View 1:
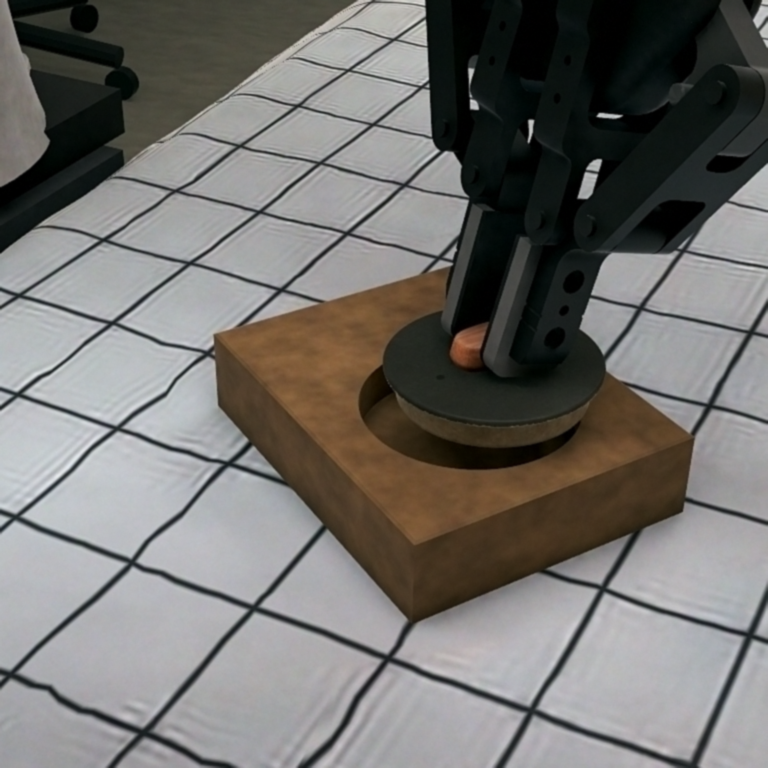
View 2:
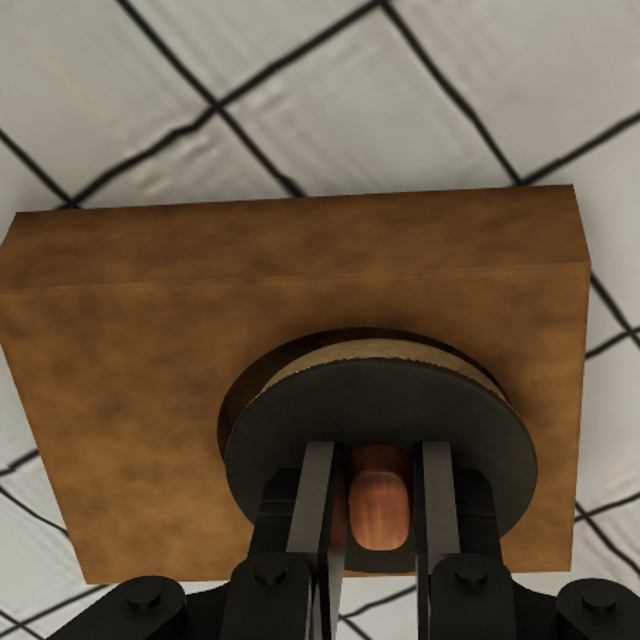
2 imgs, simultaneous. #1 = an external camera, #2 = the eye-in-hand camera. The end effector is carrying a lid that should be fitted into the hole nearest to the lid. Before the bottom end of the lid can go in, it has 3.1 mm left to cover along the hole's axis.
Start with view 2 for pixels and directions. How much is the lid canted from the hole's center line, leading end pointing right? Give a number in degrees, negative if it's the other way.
1
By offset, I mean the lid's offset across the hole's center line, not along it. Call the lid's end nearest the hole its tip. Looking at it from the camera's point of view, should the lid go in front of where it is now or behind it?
behind
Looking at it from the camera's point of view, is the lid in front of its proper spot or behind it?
front
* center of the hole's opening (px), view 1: [470, 402]
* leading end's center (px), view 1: [492, 393]
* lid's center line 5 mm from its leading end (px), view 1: [492, 378]
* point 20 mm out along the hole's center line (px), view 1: [473, 340]
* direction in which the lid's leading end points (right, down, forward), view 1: [0.00, 0.84, 0.54]
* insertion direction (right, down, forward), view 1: [-0.01, 0.83, 0.55]
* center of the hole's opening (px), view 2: [366, 441]
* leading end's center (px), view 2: [381, 435]
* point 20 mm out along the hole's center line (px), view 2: [365, 517]
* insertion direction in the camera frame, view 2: [0.03, -0.62, 0.79]
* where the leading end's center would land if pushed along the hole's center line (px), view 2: [381, 424]
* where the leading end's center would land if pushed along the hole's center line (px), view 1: [491, 403]
